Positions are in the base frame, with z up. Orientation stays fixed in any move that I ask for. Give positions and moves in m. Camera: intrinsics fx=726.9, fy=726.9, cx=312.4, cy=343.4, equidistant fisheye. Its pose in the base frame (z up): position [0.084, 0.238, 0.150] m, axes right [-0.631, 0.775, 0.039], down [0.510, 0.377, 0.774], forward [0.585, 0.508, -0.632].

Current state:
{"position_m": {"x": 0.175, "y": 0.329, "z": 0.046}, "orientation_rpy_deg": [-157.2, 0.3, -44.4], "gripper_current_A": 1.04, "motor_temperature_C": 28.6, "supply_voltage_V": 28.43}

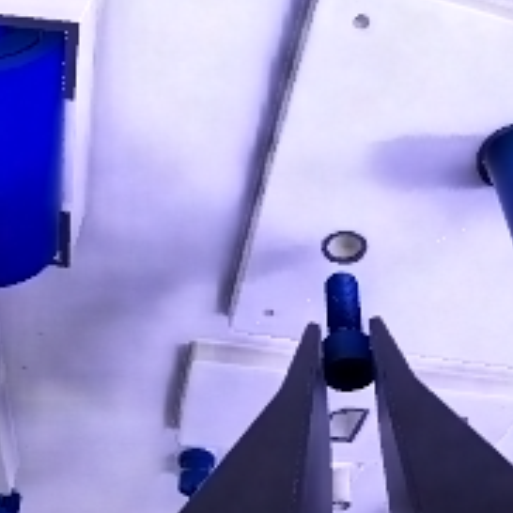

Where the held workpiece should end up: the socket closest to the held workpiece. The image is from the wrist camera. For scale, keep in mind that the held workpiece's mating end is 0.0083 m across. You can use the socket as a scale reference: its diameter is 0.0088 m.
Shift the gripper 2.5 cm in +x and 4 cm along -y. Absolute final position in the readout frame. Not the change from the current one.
{"x": 0.200, "y": 0.289, "z": 0.046}
